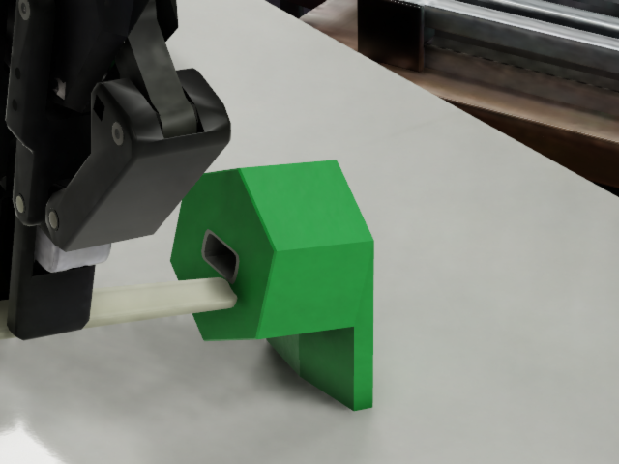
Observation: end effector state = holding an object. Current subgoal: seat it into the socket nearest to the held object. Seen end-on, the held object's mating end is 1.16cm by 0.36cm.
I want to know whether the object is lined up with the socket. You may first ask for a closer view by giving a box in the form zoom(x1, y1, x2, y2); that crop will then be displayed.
zoom(130, 190, 330, 390)
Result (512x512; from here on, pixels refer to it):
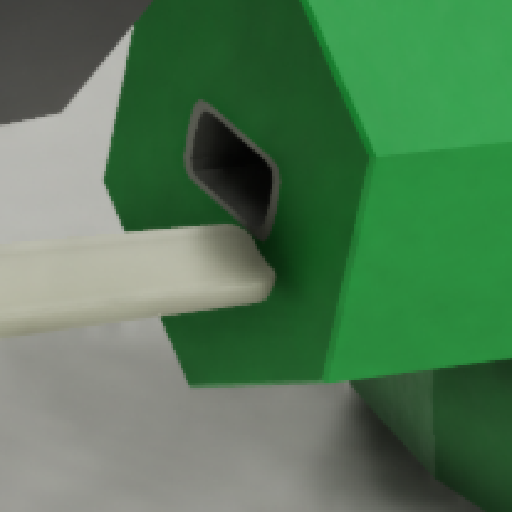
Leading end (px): (259, 261)
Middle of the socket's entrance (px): (231, 169)
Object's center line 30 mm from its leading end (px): (26, 287)
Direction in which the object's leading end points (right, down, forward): [0.83, -0.08, 0.55]

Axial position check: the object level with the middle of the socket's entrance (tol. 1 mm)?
Yes
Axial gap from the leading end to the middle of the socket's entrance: 0.001 m
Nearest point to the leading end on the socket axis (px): (227, 170)

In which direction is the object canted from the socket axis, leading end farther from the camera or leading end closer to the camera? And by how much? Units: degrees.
Closer, 1°

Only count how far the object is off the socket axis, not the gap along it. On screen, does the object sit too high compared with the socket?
No

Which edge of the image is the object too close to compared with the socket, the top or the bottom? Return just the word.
bottom

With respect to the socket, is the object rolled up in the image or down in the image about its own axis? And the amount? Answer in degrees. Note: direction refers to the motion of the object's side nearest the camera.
Down, 16°

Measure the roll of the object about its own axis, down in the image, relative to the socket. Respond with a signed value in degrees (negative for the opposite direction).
+16

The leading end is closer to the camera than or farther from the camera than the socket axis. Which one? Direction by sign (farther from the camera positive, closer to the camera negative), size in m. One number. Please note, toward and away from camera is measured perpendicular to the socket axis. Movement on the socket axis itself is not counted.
-0.005
